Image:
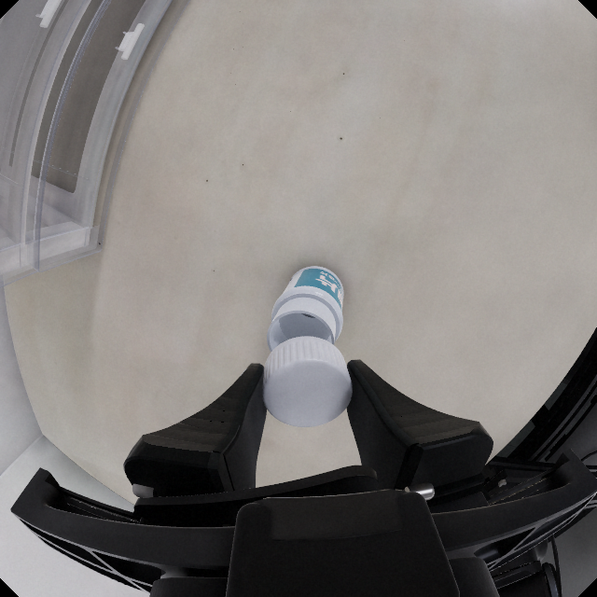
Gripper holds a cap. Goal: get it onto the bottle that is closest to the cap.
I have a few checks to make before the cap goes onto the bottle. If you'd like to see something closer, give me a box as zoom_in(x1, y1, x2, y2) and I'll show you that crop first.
zoom_in(230, 280, 390, 440)
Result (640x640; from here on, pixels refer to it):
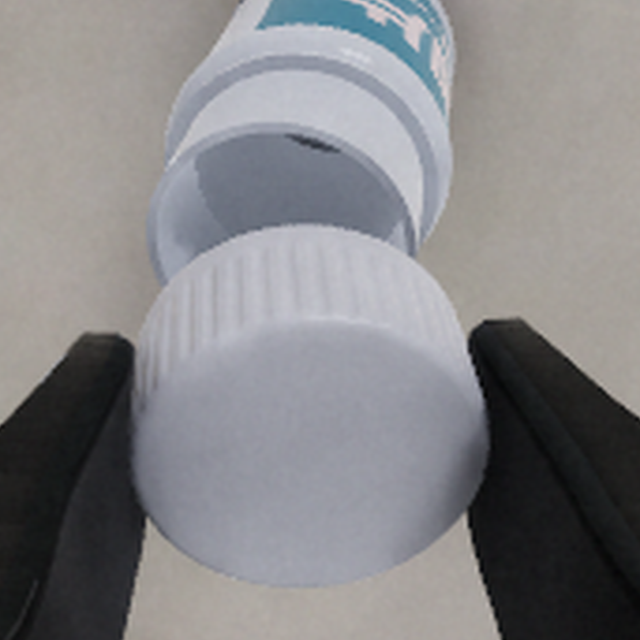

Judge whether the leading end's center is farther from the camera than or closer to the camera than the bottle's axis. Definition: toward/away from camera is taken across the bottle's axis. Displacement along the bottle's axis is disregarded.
Farther

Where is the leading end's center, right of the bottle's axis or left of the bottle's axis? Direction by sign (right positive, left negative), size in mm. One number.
5.6

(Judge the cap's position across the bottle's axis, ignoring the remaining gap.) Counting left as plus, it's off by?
-5.6 mm

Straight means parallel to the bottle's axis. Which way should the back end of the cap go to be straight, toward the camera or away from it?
Away from the camera, by 3°.

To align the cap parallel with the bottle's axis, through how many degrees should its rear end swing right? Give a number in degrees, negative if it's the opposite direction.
-11
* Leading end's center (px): (299, 365)
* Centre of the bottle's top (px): (279, 248)
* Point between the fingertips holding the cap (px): (302, 400)
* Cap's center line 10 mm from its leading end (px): (305, 419)
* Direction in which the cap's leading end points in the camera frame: [-0.05, -0.34, 0.94]
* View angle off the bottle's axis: 30°
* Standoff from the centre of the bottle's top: 8.2 mm
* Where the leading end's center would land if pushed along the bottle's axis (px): (309, 325)
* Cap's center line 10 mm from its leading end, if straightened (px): (285, 419)
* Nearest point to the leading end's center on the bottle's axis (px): (267, 284)
